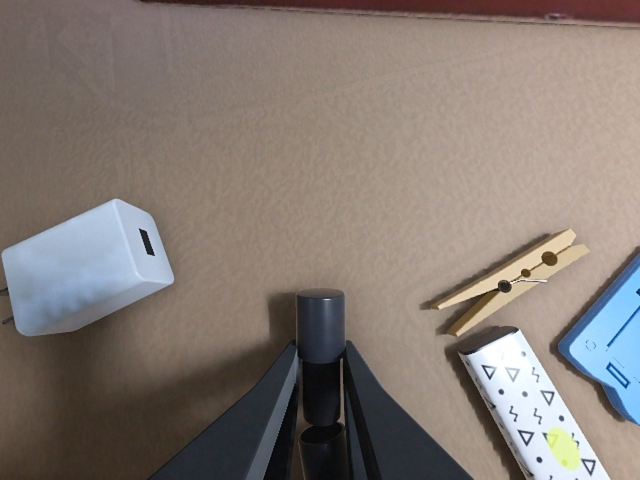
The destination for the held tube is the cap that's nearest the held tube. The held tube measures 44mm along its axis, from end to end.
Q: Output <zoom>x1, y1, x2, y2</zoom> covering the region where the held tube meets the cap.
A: <zoom>190, 230, 440, 480</zoom>
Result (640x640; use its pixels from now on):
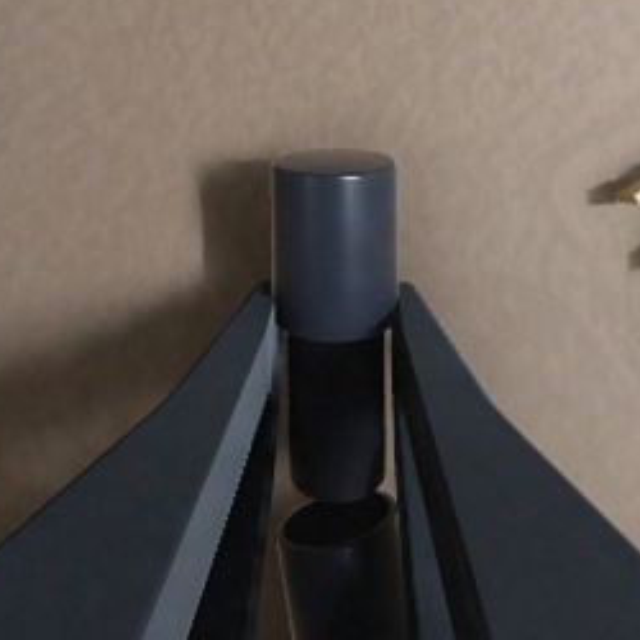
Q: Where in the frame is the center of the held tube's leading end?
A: [337, 469]
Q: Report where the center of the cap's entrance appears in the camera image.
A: [336, 517]
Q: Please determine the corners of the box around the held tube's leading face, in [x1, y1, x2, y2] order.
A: [289, 439, 386, 503]
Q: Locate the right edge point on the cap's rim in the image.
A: [389, 503]
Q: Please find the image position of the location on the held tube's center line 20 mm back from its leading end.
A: [335, 327]
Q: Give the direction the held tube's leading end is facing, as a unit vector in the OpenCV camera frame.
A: [0.01, 1.00, 0.02]
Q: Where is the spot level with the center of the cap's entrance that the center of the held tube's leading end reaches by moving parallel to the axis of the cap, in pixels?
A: [347, 524]
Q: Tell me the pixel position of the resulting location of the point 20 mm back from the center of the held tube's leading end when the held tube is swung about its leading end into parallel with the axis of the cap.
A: [310, 319]
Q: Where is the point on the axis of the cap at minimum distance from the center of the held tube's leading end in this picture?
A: [327, 463]
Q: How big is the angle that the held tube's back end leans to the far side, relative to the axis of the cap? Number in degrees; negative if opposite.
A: -15
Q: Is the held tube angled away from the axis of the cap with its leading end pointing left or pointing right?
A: left
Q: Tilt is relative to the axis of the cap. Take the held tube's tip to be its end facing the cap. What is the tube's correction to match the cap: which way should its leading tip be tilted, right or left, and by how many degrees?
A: Right, 9 degrees
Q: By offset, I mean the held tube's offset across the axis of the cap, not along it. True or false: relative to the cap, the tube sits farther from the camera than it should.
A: False
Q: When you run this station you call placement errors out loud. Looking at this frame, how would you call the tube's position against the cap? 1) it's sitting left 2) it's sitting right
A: 2
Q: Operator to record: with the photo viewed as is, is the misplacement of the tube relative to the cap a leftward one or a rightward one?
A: Rightward
